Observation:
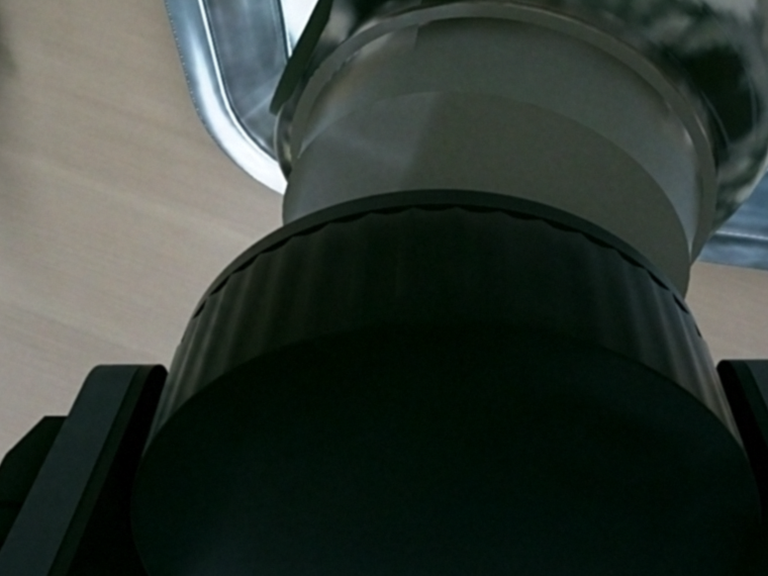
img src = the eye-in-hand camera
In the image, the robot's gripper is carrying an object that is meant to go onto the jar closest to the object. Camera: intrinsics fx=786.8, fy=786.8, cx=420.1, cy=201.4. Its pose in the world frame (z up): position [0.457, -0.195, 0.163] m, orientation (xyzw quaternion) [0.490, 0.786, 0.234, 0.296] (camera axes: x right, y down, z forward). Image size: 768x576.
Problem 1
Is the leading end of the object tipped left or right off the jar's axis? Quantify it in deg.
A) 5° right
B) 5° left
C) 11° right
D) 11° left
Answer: D

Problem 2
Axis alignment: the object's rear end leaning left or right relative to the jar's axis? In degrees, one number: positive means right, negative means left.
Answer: 11

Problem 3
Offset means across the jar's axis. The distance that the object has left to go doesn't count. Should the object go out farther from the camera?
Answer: No

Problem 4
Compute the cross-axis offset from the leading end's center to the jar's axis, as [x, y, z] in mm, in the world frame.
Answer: [-5.2, -1.7, 0.0]

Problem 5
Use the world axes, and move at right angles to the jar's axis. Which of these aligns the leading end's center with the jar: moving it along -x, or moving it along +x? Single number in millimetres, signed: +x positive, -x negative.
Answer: -5.2

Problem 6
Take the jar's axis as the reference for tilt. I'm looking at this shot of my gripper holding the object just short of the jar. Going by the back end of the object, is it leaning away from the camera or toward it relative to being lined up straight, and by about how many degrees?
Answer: Toward the camera, 11°

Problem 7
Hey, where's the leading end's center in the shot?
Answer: (440, 407)

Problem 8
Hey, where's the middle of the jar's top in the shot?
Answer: (474, 262)

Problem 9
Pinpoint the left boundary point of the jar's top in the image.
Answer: (279, 210)

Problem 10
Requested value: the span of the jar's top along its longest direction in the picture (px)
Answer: 416

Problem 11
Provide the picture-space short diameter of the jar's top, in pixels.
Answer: 286

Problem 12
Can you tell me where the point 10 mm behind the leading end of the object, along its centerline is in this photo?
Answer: (440, 476)

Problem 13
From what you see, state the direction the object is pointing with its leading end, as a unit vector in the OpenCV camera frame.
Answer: [0.02, -0.54, 0.84]

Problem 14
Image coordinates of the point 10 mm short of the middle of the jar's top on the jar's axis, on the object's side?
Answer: (459, 319)

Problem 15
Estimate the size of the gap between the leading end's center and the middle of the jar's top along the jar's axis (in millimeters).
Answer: 19.6

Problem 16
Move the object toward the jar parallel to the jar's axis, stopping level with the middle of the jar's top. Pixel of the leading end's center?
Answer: (471, 288)
